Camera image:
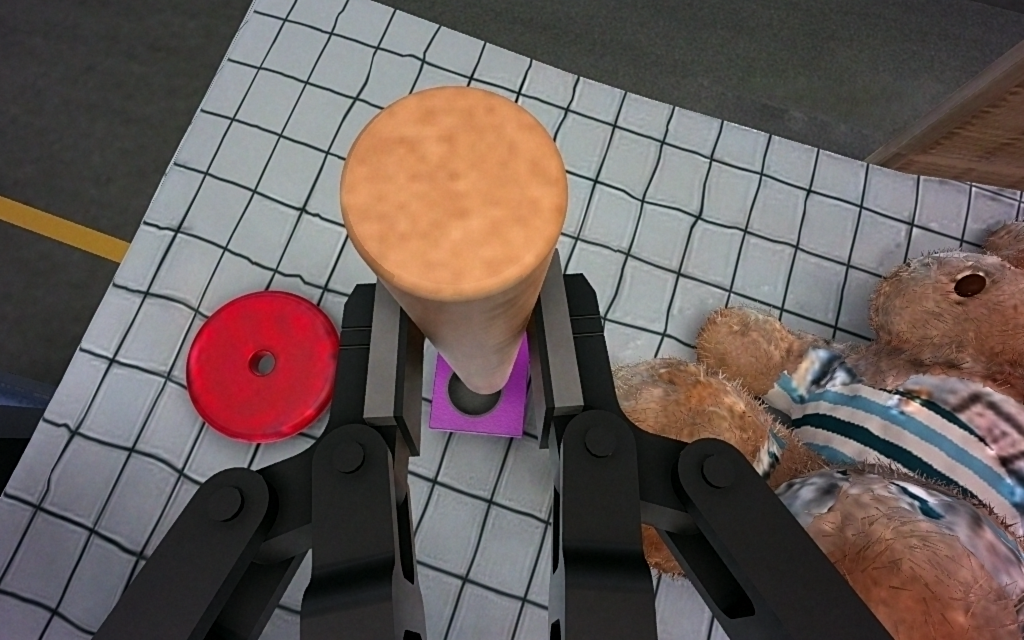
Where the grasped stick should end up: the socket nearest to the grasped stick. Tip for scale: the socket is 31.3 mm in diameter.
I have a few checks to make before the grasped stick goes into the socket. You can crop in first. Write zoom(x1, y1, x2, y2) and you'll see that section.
zoom(420, 300, 570, 450)
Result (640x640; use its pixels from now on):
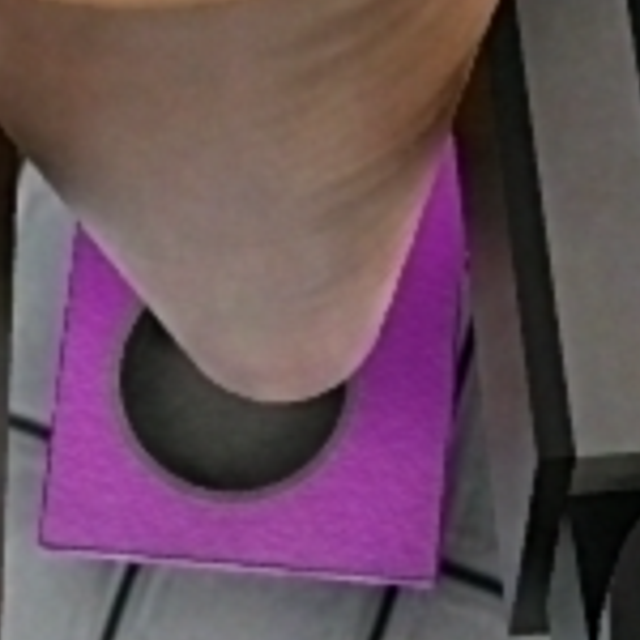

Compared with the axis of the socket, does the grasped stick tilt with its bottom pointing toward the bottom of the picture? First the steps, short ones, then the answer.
Bottom at (278, 295)
50 mm back along its center line: (271, 252)
If it were straight, that would be at (270, 230)
The difference has a component of 22.1 px toward the bottom of the picture
At about 9.2 px/mm, that's 22.1 / 9.2 = 2.4 mm
Its back end leans asin(2.4 / 50) = 3° that way, so its bottom points toward the top of the picture
=> No

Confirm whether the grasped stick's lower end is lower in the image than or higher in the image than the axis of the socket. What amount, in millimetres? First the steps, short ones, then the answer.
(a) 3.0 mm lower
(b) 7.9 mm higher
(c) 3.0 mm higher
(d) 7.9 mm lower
Bottom at (278, 295), socket at (233, 376)
Gap along the axis ≈ 23.6 mm
Pushed straight in, it lands at (281, 319)
Its miss has a component of 57.5 px toward the top of the picture
Scale that way ≈ 7.24 px/mm
Offset = 57.5 / 7.24 = 7.9 mm
=> b

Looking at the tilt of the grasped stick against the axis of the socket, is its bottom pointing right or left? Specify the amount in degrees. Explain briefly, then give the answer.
Bottom at (278, 295)
50 mm back along its center line: (271, 252)
If it were straight, that would be at (270, 230)
The difference has a component of 1.3 px right
At about 9.31 px/mm, that's 1.3 / 9.31 = 0.1 mm
Its back end leans asin(0.1 / 50) = 0° that way
=> 0 deg

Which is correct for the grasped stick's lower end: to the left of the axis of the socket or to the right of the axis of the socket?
Right

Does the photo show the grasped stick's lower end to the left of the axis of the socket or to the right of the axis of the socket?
Right
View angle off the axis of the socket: 6 deg
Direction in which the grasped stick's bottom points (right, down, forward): [-0.03, 0.18, 0.98]
